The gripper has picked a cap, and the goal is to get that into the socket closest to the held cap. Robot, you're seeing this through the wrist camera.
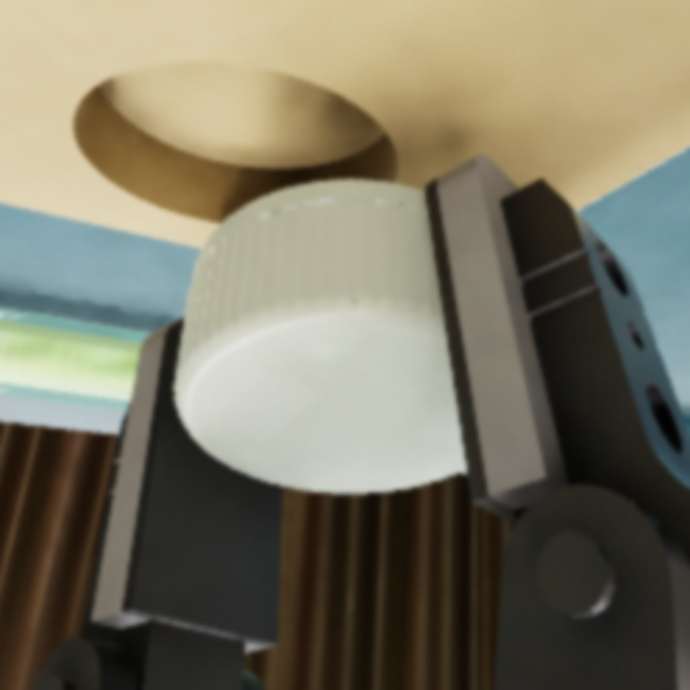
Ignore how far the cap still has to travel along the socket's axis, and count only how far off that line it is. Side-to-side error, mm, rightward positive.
17 mm
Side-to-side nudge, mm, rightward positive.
-17 mm
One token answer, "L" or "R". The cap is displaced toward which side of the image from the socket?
R
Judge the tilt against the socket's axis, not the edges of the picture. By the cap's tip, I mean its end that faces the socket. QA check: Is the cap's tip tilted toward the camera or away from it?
The tip is tilted 19° away from the camera.
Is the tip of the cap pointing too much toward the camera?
No
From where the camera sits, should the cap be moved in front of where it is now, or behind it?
in front
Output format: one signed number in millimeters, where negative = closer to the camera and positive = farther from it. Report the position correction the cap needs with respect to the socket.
-3
